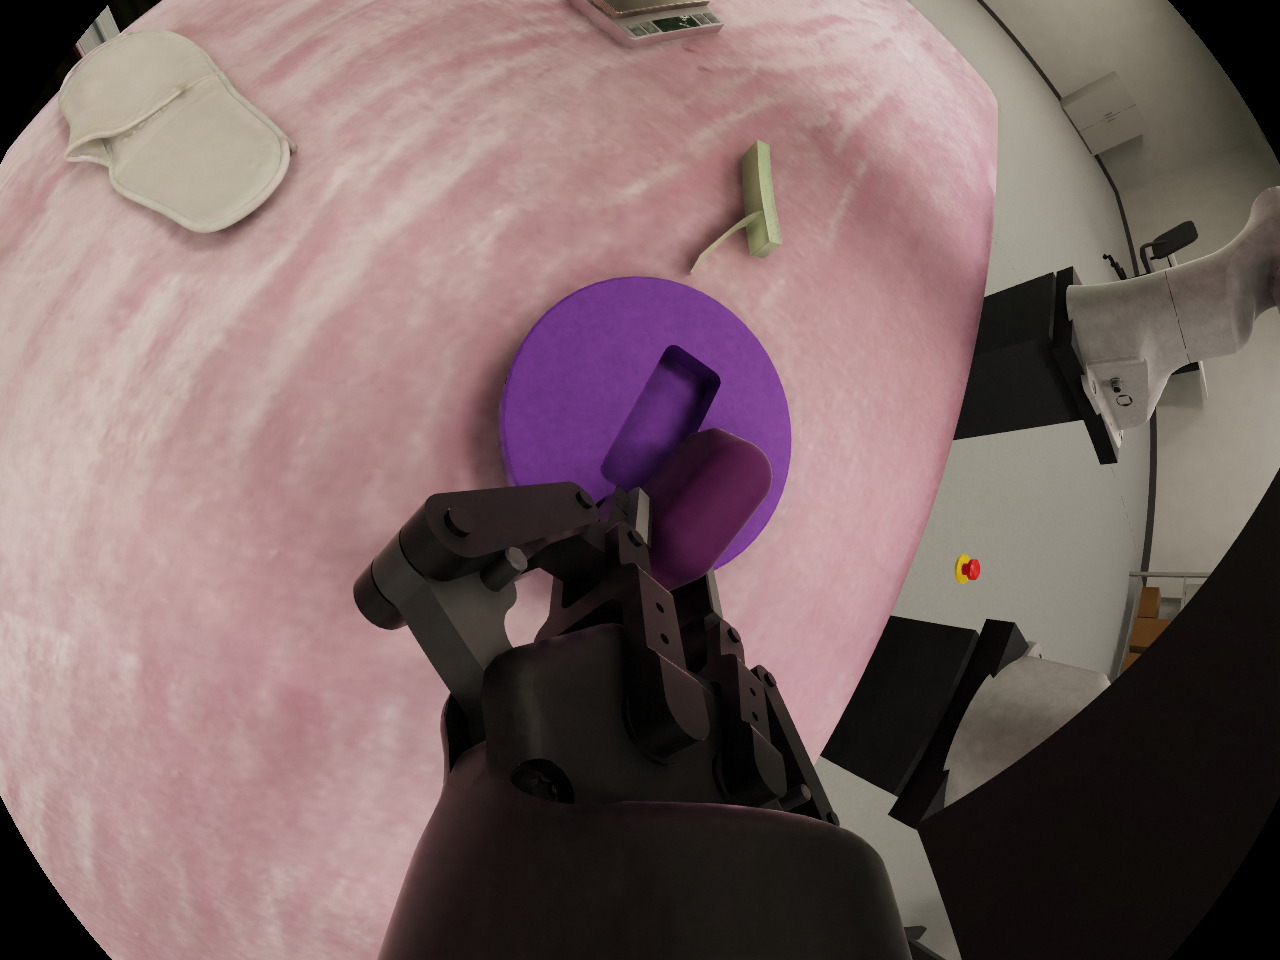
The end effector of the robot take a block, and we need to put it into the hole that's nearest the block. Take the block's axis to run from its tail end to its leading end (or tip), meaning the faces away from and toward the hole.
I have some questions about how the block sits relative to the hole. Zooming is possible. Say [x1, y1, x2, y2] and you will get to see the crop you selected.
[430, 250, 950, 770]
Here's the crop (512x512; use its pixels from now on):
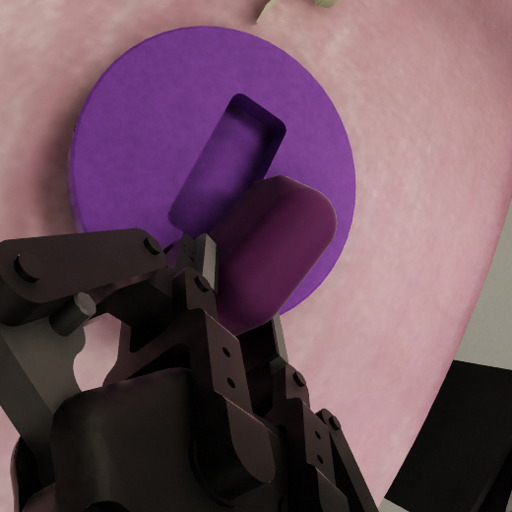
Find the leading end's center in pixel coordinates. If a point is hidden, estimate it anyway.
[233, 255]
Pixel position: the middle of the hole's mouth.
[231, 169]
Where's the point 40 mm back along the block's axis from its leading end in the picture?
[290, 254]
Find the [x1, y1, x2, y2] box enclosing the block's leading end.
[157, 176, 299, 338]
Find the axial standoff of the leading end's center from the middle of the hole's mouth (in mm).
2 mm
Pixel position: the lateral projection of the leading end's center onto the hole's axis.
[233, 168]
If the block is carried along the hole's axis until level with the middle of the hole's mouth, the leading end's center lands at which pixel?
[231, 255]
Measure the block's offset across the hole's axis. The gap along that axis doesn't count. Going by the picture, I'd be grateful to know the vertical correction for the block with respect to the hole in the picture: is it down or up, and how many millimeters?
Up, 34 mm
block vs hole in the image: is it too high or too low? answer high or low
low
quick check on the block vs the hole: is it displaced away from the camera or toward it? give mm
toward the camera, 9 mm
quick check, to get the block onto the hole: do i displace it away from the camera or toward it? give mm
away from the camera, 9 mm
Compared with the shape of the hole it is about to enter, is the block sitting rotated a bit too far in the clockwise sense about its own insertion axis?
Yes
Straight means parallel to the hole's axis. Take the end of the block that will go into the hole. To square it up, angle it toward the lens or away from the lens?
Away from the lens
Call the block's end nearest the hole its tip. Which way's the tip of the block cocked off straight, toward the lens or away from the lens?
Toward
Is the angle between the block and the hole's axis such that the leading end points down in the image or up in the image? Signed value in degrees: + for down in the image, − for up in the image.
-1
